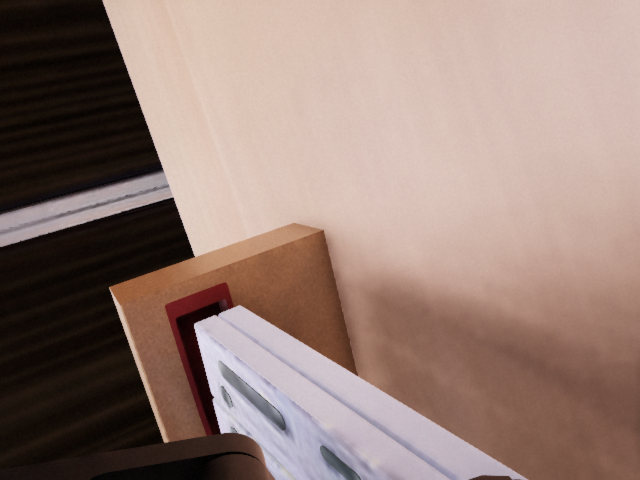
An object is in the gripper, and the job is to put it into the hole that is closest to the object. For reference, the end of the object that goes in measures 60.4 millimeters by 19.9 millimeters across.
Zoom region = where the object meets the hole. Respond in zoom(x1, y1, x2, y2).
zoom(80, 140, 420, 480)
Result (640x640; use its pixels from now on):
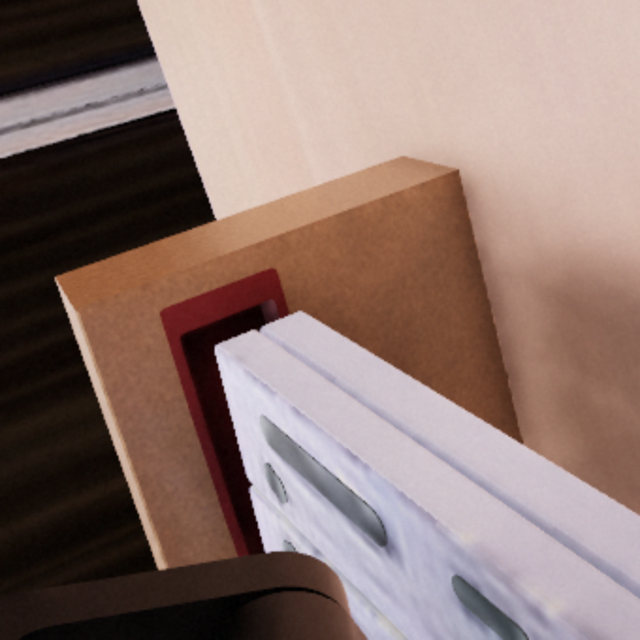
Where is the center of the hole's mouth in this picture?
[266, 444]
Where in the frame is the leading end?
[287, 455]
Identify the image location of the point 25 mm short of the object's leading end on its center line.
[345, 507]
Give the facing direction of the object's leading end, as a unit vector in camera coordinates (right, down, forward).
[-0.56, -0.17, 0.81]
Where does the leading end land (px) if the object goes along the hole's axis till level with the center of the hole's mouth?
[265, 431]
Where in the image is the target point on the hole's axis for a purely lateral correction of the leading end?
[288, 469]
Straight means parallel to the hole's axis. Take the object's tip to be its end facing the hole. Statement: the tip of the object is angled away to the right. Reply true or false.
false
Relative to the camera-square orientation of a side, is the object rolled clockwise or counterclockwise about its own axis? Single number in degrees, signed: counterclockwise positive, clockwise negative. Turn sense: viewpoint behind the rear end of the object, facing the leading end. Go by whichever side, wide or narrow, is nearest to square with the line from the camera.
-29
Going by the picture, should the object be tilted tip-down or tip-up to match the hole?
tip-down
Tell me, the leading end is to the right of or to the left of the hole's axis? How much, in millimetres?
0 mm
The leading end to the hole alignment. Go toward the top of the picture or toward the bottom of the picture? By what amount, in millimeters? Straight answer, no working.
3 mm down
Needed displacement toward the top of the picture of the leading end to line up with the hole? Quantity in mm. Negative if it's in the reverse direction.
-3
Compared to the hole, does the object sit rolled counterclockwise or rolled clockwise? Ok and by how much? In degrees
2° clockwise
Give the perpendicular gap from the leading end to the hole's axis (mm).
3
